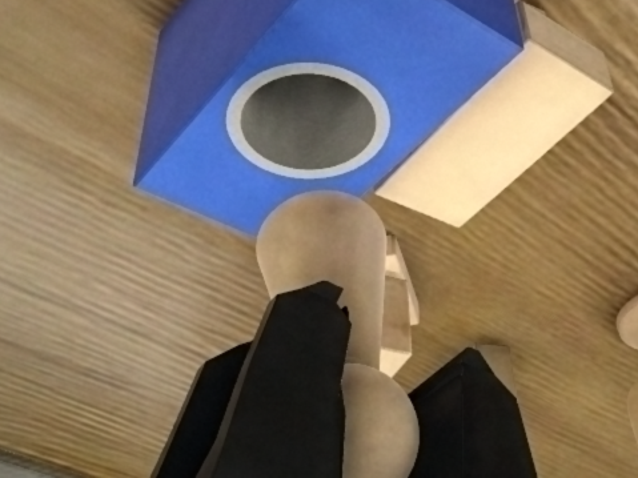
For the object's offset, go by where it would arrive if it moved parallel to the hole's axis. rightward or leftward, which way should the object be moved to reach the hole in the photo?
leftward

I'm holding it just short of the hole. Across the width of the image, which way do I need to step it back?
To the left.

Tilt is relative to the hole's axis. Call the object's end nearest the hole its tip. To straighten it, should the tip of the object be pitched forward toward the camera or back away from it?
The tip should be pitched forward toward the camera.

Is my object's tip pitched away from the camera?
Yes.

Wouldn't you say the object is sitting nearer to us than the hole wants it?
Yes

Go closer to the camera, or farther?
Farther.

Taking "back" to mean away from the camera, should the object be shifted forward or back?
back

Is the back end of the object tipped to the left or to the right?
right
